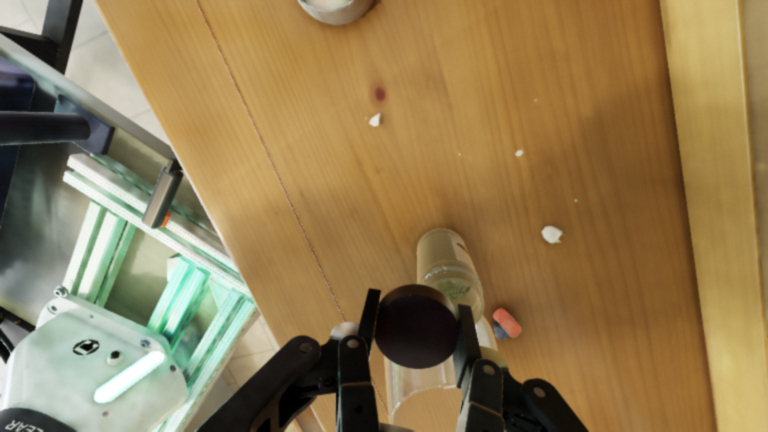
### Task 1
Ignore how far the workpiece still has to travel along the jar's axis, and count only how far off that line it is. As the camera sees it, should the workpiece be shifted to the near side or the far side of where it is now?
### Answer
the far side

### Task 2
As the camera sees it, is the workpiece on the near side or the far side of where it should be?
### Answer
the near side

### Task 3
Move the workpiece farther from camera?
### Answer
Yes

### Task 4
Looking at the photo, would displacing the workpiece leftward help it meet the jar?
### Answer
No
